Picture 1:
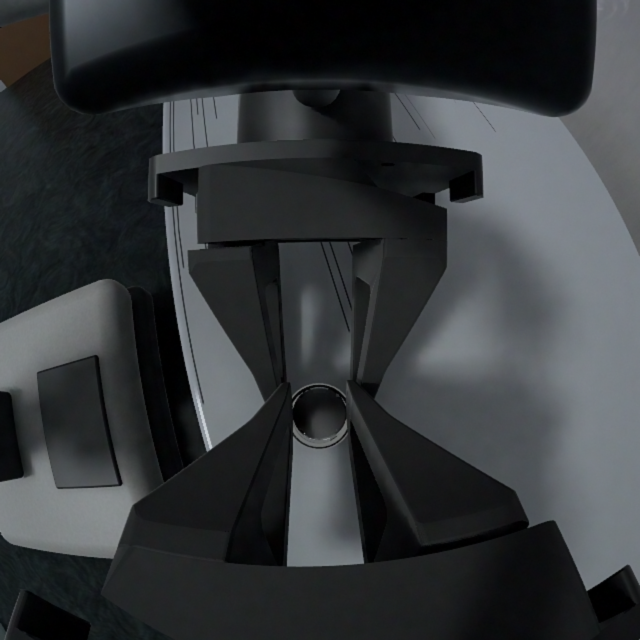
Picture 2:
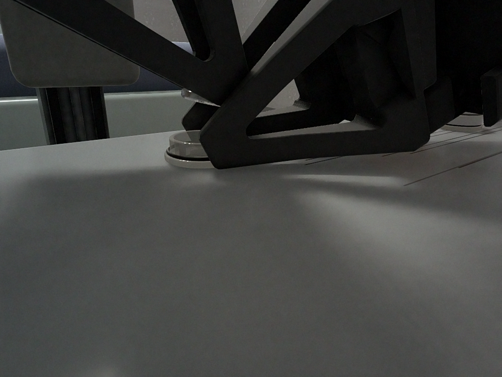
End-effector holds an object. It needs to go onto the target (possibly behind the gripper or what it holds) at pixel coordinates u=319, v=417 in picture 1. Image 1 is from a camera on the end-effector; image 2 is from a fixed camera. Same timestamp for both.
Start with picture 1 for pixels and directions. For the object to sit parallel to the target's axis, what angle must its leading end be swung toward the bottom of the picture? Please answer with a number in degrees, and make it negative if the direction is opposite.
-12

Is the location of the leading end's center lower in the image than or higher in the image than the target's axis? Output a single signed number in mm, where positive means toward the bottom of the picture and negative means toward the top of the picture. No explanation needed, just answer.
-2.3

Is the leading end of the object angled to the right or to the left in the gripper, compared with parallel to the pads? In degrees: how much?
Unclear from this view: probably between 24 degrees left and 4 degrees right. A closer look or another angle would help.

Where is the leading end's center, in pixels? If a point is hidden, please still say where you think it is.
[319, 414]

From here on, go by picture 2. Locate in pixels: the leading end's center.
[207, 102]

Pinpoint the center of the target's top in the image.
[202, 136]

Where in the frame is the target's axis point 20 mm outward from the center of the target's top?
[200, 82]

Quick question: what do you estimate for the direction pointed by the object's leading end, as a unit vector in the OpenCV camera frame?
[-0.21, 0.94, 0.28]

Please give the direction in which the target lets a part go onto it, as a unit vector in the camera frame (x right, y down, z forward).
[-0.02, 0.93, 0.37]

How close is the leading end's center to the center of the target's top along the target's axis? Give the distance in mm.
12.7 mm

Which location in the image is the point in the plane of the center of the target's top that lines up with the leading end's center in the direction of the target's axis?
[208, 135]

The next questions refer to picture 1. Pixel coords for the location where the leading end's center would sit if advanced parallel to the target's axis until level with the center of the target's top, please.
[319, 412]
